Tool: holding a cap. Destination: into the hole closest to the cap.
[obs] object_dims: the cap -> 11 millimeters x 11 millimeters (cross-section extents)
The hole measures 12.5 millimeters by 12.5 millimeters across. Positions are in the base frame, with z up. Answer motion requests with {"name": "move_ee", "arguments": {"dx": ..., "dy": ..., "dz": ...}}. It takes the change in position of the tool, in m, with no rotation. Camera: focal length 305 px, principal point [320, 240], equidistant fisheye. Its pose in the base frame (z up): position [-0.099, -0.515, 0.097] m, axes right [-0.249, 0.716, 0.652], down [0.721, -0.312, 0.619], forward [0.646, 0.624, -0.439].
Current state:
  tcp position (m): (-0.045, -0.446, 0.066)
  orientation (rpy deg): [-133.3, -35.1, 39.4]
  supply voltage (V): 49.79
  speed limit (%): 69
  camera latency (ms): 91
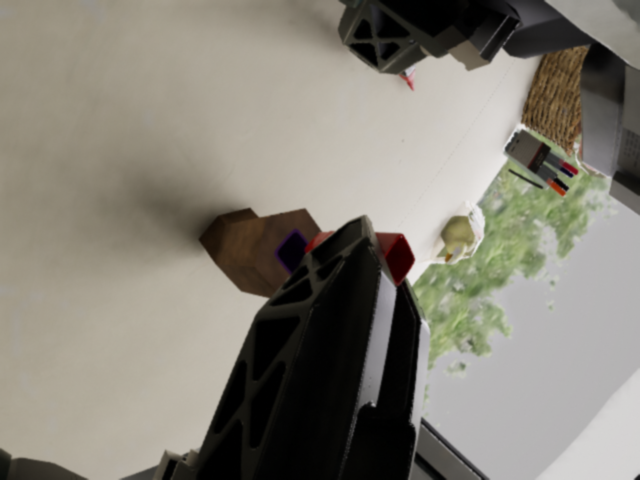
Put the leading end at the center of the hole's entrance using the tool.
{"name": "move_ee", "arguments": {"dx": 0.008, "dy": -0.002, "dz": -0.008}}
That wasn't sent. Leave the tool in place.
{"name": "move_ee", "arguments": {"dx": 0.000, "dy": 0.000, "dz": 0.000}}
